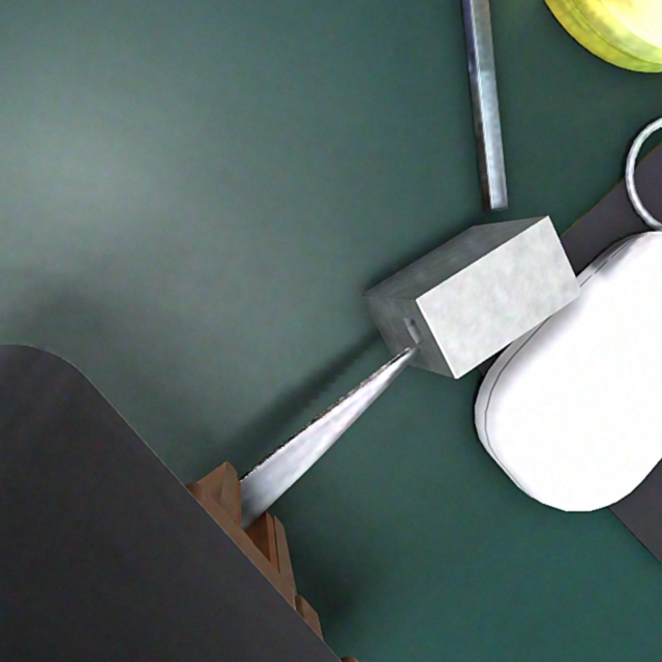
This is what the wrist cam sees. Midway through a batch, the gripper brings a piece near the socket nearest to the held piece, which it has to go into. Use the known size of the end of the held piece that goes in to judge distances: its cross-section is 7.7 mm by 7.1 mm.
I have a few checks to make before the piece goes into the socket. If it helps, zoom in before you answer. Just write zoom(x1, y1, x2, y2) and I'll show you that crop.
zoom(320, 310, 450, 440)
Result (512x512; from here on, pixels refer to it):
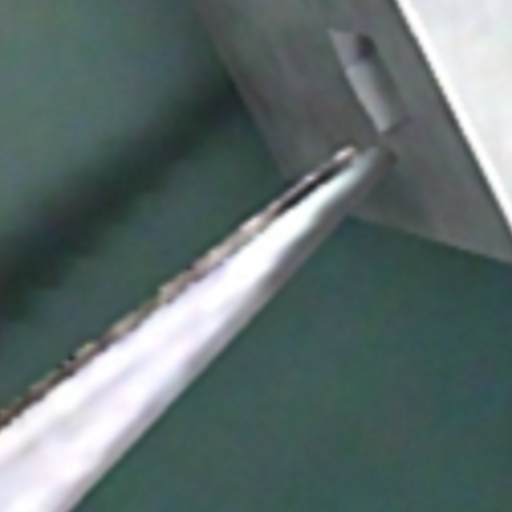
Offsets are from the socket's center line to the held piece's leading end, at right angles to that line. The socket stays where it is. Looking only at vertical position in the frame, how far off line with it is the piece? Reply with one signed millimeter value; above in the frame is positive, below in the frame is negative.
-3.9 mm
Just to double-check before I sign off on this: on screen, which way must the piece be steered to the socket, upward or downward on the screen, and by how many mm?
Upward, 3.9 mm
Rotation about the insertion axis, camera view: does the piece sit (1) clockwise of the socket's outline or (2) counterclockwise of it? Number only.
2
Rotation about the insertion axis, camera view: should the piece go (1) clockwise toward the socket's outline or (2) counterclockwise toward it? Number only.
1
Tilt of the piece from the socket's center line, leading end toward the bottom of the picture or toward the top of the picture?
Up
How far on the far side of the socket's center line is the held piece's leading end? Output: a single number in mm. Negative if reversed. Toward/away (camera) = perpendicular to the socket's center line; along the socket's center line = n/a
2.7
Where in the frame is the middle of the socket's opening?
[373, 85]
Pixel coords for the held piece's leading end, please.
[373, 153]
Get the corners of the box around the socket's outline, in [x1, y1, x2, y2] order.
[328, 30, 423, 142]
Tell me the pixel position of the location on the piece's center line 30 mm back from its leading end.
[60, 434]
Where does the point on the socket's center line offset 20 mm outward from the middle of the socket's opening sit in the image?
[141, 236]
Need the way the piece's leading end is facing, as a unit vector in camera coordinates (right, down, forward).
[0.74, -0.63, 0.24]
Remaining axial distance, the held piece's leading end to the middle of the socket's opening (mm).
1.9 mm
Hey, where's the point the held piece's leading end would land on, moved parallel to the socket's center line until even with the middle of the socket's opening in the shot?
[393, 139]
